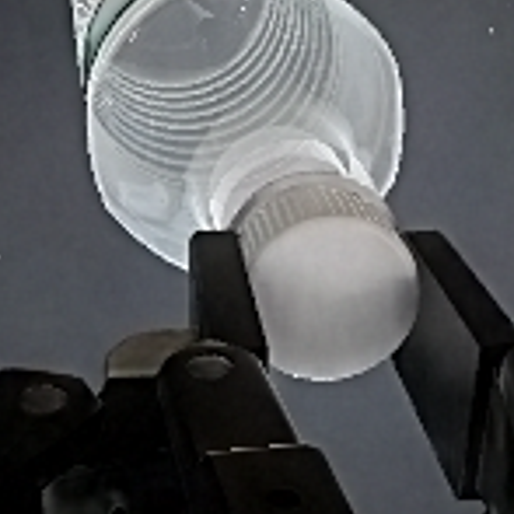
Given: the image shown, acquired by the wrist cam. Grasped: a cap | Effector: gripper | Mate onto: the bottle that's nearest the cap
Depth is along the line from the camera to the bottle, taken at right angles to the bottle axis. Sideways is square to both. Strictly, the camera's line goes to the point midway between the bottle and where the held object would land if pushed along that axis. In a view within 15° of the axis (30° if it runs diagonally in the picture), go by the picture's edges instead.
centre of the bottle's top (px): (291, 223)
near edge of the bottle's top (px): (262, 162)
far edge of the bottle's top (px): (320, 281)
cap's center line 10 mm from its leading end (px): (321, 283)
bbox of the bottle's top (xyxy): [219, 154, 364, 288]
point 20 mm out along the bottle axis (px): (320, 281)
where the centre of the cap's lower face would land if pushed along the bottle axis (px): (305, 246)
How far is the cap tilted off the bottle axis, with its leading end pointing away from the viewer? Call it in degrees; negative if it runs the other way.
1.2
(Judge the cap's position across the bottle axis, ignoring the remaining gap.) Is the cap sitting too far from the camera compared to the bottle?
Yes
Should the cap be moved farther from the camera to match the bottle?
No
